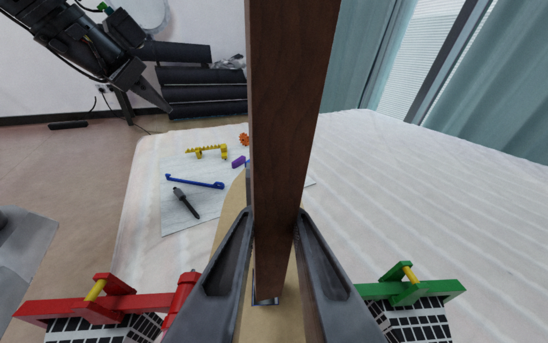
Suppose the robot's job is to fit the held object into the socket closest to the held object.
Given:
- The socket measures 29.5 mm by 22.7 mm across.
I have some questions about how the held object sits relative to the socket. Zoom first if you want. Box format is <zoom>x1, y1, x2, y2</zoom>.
<zoom>200, 230, 310, 340</zoom>
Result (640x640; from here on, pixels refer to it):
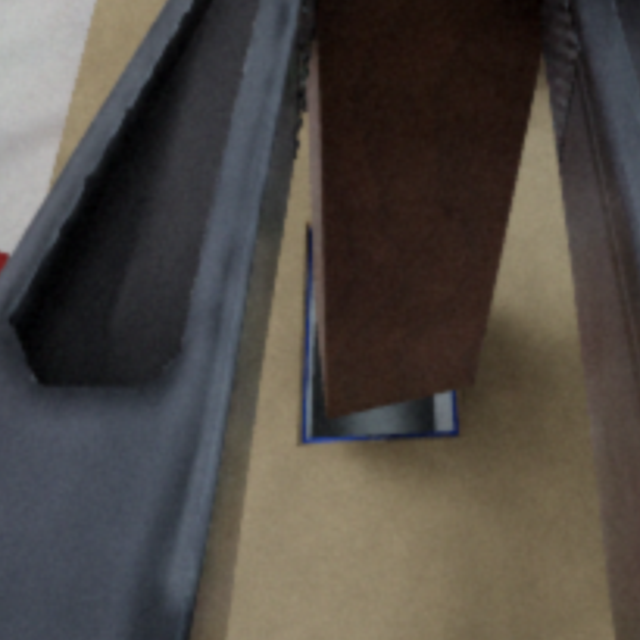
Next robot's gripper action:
Roll the held object 8° clockwise, as seen from its top. Move the held object 1.6 mm left and 3.4 mm to the far side. Then push it straight in.
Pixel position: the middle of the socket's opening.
(379, 320)
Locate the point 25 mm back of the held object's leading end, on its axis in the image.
(393, 246)
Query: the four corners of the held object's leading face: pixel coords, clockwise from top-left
(311, 262), (441, 236), (473, 388), (328, 422)
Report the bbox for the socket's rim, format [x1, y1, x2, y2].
[298, 217, 461, 443]
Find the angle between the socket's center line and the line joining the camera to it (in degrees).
21
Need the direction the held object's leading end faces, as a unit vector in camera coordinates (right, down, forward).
[-0.05, 0.82, 0.58]
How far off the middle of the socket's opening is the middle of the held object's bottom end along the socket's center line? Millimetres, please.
8.4 mm
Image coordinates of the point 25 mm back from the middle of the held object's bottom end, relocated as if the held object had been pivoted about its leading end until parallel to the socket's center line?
(395, 245)
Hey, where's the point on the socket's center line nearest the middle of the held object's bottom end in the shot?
(380, 297)
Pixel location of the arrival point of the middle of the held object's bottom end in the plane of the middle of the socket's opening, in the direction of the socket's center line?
(387, 345)
